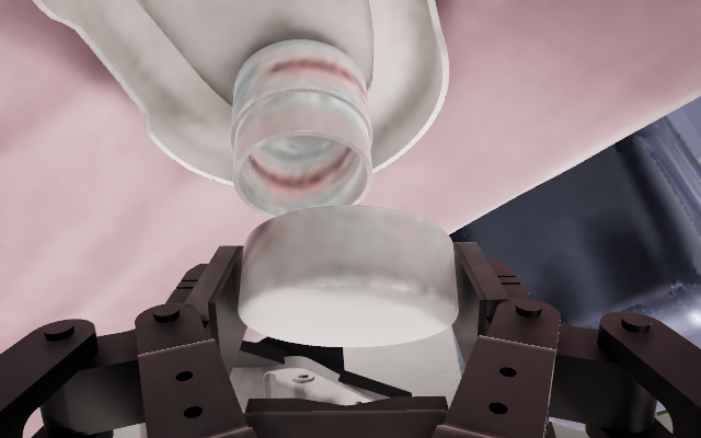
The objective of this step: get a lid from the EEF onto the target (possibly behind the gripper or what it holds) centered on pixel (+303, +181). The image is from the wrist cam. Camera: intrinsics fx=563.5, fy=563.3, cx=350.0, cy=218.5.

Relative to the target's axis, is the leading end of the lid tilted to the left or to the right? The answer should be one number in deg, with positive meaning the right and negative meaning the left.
4
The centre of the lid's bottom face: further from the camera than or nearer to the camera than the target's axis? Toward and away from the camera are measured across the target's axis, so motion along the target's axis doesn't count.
Nearer
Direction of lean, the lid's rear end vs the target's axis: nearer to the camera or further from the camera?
Further
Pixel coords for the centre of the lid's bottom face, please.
(348, 252)
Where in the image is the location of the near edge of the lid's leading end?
(348, 203)
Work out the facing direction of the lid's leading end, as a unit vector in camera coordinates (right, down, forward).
[0.00, -0.89, 0.45]
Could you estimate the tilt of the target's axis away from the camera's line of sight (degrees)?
50°
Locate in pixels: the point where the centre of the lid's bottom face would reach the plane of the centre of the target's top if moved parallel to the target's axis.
(339, 152)
